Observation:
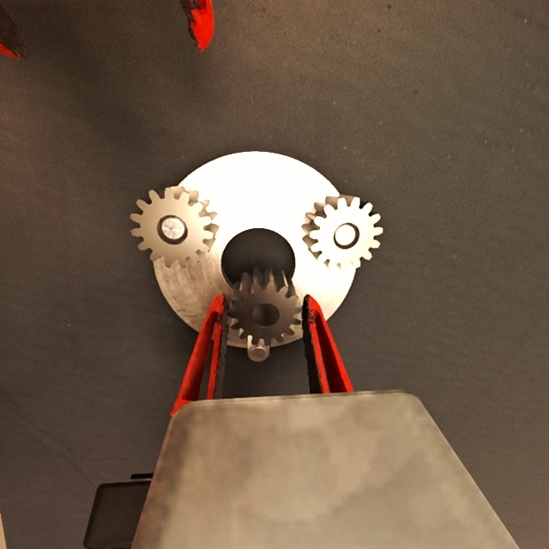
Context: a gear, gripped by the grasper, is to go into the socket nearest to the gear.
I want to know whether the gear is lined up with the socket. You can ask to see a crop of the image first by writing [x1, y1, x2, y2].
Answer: [150, 170, 350, 370]
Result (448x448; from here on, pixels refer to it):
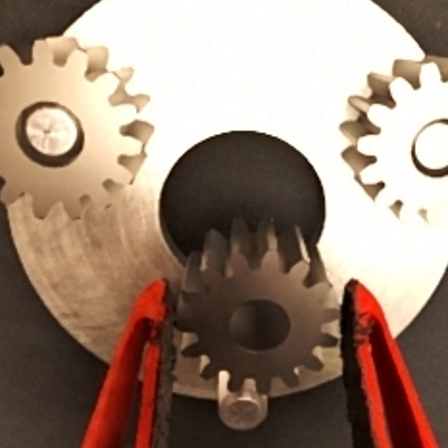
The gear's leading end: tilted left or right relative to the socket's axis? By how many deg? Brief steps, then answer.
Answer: Leading end at (256, 282)
20 mm back along its center line: (258, 315)
If it were straight, that would be at (260, 315)
The difference has a component of 1.6 px left
At about 3.83 px/mm, that's 1.6 / 3.83 = 0.4 mm
Its rear end leans asin(0.4 / 20) = 1° that way, so its leading end points right
Final answer: Right, 1°
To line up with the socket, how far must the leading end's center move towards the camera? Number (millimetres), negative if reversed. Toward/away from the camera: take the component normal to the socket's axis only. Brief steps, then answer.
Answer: Leading end at (256, 282), socket at (243, 213)
Gap along the axis ≈ 11.0 mm
Pushed straight in, it lands at (254, 266)
Its miss has a component of 54.7 px farther from the camera
Scale that way ≈ 3.01 px/mm
Offset = 54.7 / 3.01 = 18.2 mm
Final answer: +18.2
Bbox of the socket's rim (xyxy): [159, 129, 326, 287]
